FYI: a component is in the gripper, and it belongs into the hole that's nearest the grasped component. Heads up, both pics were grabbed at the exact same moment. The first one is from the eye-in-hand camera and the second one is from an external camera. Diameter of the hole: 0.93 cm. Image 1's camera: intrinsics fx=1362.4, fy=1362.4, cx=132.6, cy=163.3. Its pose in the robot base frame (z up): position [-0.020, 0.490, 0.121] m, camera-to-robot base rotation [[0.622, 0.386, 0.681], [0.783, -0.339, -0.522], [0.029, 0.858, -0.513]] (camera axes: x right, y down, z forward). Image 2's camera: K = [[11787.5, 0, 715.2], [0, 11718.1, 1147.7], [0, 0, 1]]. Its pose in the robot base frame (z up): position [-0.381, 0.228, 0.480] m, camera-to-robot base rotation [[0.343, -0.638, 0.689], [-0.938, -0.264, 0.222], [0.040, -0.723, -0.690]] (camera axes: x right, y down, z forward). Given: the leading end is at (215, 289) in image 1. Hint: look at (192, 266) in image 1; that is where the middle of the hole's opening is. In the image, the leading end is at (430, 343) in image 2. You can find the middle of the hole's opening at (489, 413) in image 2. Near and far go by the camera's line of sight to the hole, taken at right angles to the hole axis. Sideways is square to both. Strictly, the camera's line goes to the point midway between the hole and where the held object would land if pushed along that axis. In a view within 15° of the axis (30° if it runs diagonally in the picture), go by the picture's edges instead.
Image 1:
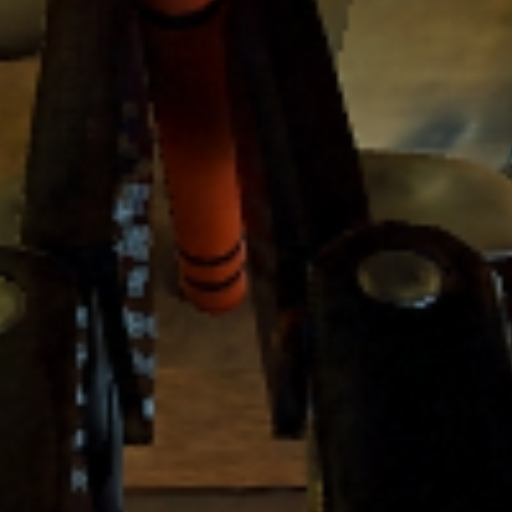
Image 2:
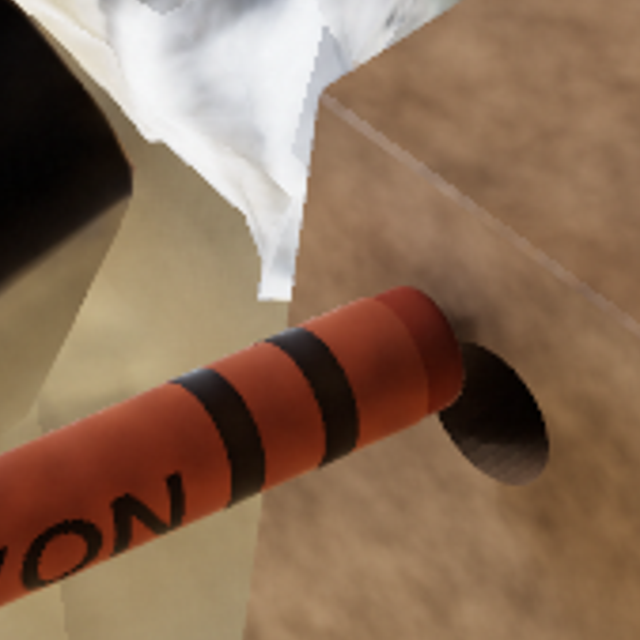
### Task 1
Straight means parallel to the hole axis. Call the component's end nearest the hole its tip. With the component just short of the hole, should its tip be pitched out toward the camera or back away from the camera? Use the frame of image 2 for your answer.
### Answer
Back away from the camera
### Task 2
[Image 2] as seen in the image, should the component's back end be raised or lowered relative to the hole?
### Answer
it should be lowered.
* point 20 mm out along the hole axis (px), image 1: (149, 192)
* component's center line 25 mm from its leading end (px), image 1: (203, 191)
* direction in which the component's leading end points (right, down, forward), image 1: [0.10, 0.50, 0.86]
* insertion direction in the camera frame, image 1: [0.28, 0.49, 0.83]
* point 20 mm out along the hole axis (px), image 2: (246, 574)
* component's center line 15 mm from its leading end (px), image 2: (216, 436)
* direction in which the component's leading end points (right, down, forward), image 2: [0.79, -0.39, 0.47]
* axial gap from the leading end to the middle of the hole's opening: 1.8 mm
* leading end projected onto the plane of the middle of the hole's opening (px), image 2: (451, 329)
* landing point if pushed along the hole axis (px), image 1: (218, 295)
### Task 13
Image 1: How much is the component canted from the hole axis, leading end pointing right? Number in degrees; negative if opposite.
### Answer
-9.3
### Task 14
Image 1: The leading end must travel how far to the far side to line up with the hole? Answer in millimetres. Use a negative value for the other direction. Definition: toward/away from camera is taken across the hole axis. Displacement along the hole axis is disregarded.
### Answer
5.3
